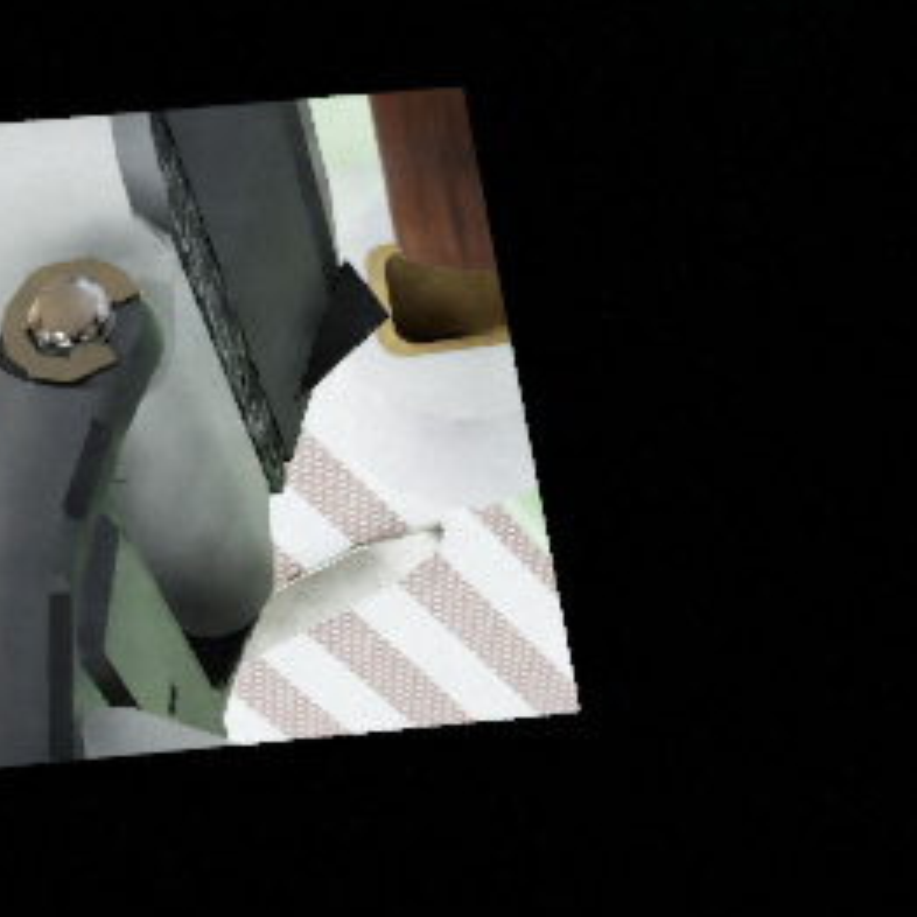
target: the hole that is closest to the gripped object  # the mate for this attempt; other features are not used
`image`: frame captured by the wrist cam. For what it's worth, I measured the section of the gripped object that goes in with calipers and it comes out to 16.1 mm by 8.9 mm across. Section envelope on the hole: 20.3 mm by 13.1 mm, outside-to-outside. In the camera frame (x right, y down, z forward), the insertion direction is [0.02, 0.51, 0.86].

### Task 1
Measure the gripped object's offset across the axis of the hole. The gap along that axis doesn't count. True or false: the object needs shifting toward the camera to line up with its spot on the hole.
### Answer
True
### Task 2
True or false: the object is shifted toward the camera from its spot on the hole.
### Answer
False
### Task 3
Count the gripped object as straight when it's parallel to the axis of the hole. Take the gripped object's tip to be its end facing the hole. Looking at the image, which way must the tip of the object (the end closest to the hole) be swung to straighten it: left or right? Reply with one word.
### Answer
left
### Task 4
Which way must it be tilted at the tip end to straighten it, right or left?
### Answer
left
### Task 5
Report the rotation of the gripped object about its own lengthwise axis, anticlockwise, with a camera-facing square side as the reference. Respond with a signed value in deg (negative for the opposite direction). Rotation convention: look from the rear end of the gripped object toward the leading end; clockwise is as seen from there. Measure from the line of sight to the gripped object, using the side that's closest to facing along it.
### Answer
-16.8
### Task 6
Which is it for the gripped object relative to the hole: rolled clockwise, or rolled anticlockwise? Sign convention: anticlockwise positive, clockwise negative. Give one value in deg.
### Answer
-18.6
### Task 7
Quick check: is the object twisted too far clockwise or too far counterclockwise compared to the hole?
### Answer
clockwise
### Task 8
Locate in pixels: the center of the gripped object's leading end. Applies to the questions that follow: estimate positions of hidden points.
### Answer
(465, 243)
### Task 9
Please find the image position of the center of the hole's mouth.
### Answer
(467, 289)
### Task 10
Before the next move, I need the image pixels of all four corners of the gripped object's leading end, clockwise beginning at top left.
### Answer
(418, 208), (523, 220), (513, 280), (406, 267)
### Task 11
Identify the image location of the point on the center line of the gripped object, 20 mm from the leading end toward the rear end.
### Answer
(453, 167)
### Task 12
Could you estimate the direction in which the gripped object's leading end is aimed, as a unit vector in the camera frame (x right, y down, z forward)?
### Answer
[0.13, 0.50, 0.86]
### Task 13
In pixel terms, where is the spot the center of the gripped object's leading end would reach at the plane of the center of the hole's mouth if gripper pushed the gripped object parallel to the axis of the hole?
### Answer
(463, 269)
